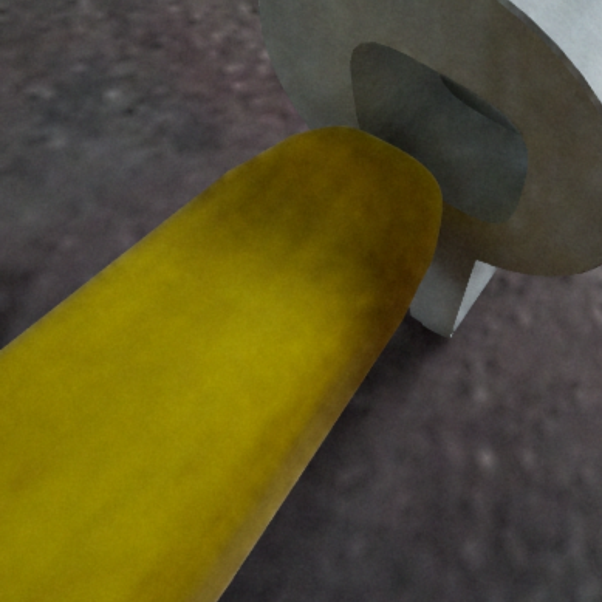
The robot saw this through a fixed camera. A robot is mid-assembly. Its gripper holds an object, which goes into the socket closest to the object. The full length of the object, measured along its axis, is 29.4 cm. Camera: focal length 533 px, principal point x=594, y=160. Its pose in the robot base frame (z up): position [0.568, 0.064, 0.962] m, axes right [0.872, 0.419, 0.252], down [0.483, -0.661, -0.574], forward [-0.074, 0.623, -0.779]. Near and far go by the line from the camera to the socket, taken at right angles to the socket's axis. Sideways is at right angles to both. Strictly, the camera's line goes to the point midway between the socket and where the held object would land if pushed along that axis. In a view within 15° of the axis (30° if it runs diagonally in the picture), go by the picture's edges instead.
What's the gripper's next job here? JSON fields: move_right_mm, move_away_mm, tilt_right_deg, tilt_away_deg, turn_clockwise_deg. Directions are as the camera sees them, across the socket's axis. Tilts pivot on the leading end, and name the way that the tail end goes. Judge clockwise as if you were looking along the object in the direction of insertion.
{"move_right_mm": 1.8, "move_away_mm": -15.8, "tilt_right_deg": -2, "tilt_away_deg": 3, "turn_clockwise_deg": 0}
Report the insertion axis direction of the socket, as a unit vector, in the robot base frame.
[0.00, 1.00, 0.00]
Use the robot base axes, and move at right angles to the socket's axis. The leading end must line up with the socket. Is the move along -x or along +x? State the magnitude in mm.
7.9 mm +x
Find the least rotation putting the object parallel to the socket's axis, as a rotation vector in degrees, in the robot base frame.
[2, 0, -3]
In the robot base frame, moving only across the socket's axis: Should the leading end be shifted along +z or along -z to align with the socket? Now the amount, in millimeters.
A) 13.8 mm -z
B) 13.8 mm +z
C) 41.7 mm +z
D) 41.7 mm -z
B
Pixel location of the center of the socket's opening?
x=436, y=143
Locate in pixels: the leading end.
x=389, y=177
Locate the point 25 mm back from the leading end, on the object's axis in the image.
x=285, y=293
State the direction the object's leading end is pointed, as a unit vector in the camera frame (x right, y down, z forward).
[0.36, -0.66, 0.66]
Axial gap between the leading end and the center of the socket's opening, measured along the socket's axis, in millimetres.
2.5 mm
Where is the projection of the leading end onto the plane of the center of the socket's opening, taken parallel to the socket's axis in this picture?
x=398, y=168
